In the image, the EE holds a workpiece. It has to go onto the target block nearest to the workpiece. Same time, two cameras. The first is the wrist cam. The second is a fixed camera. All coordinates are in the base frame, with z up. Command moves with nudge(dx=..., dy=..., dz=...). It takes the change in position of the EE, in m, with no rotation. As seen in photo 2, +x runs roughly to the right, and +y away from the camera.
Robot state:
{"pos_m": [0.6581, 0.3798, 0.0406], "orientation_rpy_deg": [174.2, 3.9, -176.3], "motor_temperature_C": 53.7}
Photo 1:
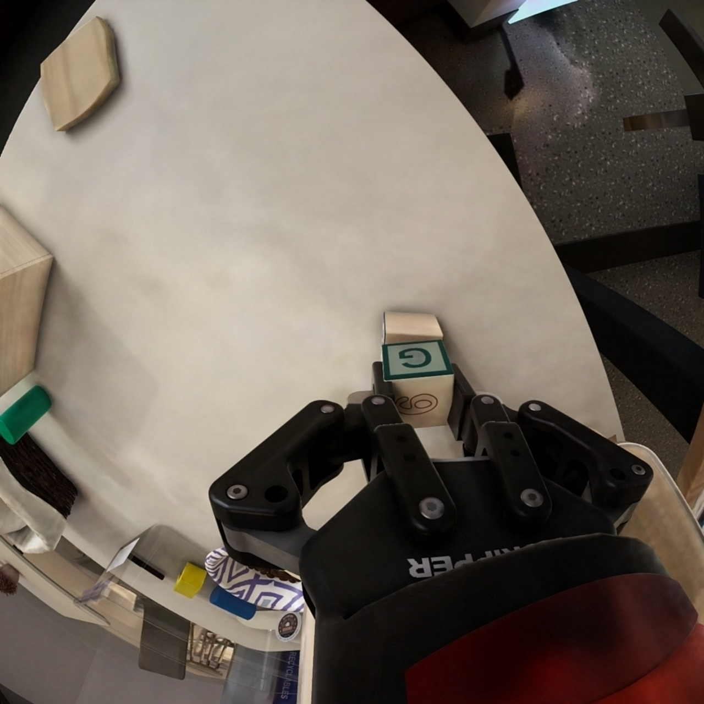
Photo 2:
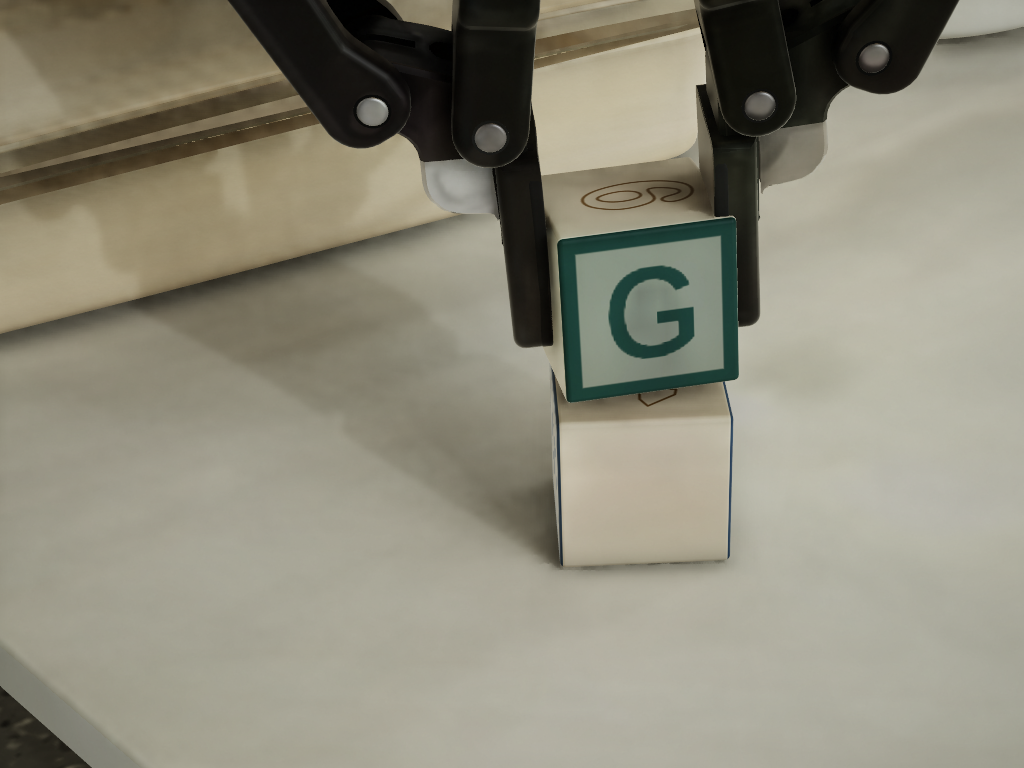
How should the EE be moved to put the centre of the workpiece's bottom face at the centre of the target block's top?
nudge(dx=0.0006, dy=-0.0019, dz=-0.0029)
